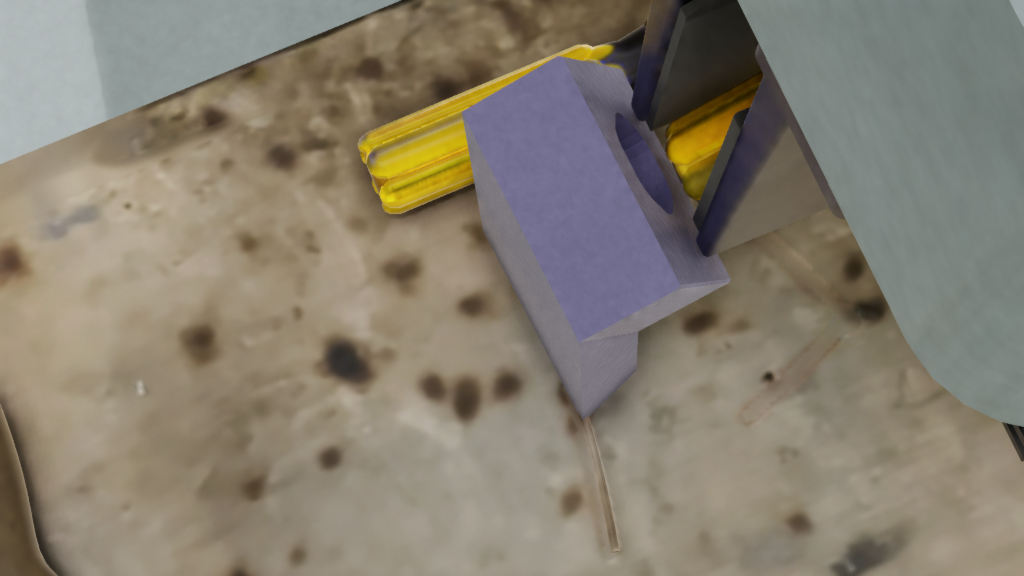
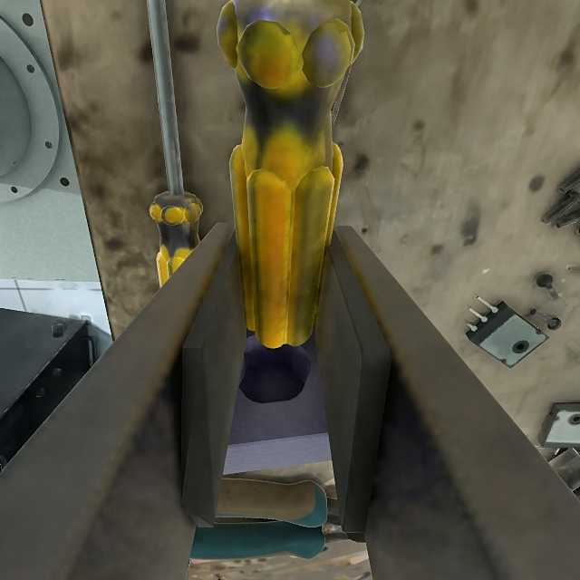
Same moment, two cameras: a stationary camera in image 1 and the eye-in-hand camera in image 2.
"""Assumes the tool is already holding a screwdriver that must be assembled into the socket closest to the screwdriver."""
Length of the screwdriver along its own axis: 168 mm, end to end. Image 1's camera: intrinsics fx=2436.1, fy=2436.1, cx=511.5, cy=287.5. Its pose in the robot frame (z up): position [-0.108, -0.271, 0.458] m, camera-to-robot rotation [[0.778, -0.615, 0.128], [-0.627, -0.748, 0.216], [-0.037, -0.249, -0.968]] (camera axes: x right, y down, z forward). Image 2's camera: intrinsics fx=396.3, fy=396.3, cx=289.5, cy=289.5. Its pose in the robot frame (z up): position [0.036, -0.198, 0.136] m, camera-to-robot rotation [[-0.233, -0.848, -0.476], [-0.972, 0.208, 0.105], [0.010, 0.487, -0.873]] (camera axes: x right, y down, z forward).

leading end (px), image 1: (682, 175)
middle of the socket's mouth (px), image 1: (644, 163)
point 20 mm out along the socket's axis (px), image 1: (746, 106)
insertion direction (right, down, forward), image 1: [-0.84, 0.46, 0.29]
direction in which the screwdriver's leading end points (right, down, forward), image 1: [-0.84, 0.46, 0.29]
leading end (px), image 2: (281, 323)
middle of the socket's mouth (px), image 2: (270, 365)
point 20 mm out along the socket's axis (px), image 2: (270, 317)
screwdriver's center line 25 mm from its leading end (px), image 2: (283, 254)
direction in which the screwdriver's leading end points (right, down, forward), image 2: [-0.04, 0.64, 0.77]
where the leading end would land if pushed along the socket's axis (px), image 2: (280, 329)
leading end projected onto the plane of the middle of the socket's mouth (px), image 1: (668, 183)
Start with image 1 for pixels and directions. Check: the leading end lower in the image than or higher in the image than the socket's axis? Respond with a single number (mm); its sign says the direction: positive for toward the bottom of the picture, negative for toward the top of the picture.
5.0
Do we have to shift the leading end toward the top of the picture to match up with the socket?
yes
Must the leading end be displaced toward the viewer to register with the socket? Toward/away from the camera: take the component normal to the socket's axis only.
yes
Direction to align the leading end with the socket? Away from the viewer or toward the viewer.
toward
